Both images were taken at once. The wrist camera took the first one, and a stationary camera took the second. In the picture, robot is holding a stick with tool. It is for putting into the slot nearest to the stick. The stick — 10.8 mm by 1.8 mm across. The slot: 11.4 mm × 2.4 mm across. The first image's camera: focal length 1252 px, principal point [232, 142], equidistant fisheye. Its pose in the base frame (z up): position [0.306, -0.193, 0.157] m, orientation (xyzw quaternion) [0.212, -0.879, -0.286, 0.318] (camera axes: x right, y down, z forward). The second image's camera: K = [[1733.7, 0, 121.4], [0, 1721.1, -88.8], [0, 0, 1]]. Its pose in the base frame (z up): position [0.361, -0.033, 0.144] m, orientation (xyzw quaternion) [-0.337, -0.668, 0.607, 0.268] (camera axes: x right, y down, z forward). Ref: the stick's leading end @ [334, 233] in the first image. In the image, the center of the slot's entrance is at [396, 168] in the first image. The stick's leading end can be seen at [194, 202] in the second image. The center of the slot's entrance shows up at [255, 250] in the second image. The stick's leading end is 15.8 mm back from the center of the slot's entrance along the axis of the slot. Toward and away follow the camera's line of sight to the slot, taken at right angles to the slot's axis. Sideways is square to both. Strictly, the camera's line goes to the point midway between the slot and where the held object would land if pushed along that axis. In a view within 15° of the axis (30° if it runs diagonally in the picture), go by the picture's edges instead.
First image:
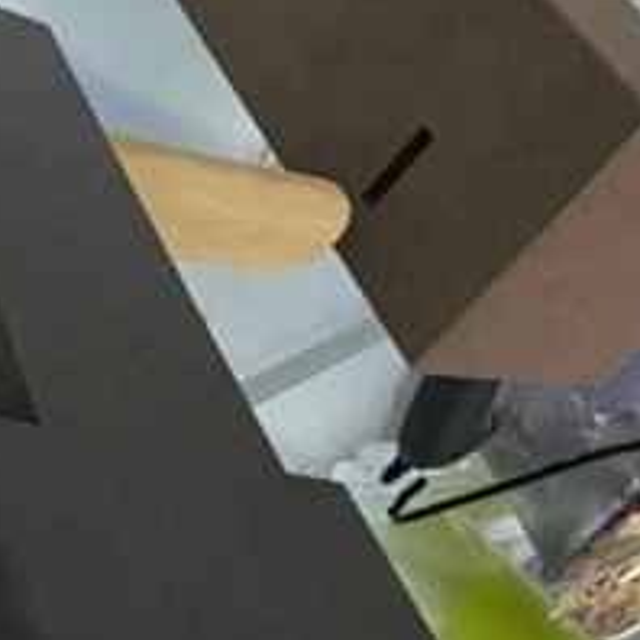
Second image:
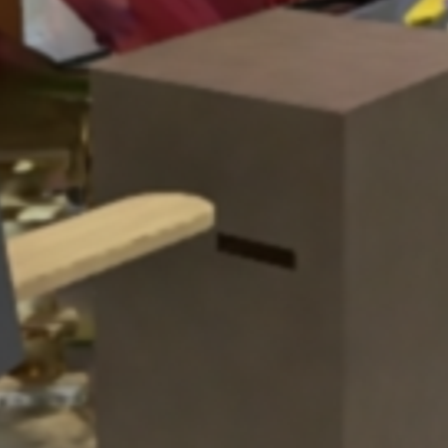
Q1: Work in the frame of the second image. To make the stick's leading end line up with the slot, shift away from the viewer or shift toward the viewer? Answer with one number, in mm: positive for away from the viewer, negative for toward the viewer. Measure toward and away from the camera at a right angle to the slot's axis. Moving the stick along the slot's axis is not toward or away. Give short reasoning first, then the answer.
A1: The second image: leading end at [194, 202], slot at [255, 250]
The first image: leading end at [334, 233], slot at [396, 168]
Let g be the gap along the axis, d the offset away from the second image's camera, and s the offset downward in the second image
s ≈ -7.8 mm
In the second image it looks 3.8 mm out along the axis: 0.63 g + 0.77 d + 0.02 s = 3.8
In the first image it looks 7.9 mm across the axis (down is positive): -1.0 d - 0.02 s = 7.9
Solving: g = 15.7 mm, d = -7.7 mm
Final answer: 7.7

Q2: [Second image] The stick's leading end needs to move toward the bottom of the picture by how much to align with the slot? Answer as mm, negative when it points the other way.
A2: 7.8

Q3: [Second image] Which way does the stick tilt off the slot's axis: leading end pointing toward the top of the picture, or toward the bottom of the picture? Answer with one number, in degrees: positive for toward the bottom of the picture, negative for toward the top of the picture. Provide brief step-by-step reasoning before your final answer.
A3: Leading end at [194, 202]
20 mm back along its center line: [77, 245]
If it were straight, that would be at [76, 252]
The difference has a component of 5.9 px toward the top of the picture
At about 9.92 px/mm, that's 5.9 / 9.92 = 0.6 mm
Its rear end leans asin(0.6 / 20) = 2° that way, so its leading end points toward the bottom of the picture
Final answer: 2

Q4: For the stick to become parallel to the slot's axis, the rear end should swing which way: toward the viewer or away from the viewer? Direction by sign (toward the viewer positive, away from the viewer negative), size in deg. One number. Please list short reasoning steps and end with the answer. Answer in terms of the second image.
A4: Leading end at [194, 202]
20 mm back along its center line: [77, 245]
If it were straight, that would be at [76, 252]
The difference has a component of 3.1 px toward the viewer
At about 7.05 px/mm, that's 3.1 / 7.05 = 0.4 mm
Its rear end leans asin(0.4 / 20) = 1° that way, so its leading end points away from the viewer
Final answer: -1
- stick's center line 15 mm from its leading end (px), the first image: [229, 215]
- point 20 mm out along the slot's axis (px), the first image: [275, 133]
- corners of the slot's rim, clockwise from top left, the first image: [423, 124], [434, 138], [370, 211], [360, 196]
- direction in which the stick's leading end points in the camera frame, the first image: [0.69, 0.16, 0.70]
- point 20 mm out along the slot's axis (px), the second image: [152, 300]
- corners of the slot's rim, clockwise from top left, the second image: [216, 231], [295, 250], [295, 270], [216, 250]
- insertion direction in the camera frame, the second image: [0.63, -0.12, 0.77]
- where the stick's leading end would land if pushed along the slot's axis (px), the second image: [274, 169]
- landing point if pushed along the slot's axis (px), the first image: [428, 253]

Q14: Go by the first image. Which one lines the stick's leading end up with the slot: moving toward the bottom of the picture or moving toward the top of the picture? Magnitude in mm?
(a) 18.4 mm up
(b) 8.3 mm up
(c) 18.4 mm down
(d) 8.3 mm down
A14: b

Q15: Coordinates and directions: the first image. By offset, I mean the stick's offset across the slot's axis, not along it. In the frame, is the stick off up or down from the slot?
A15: down
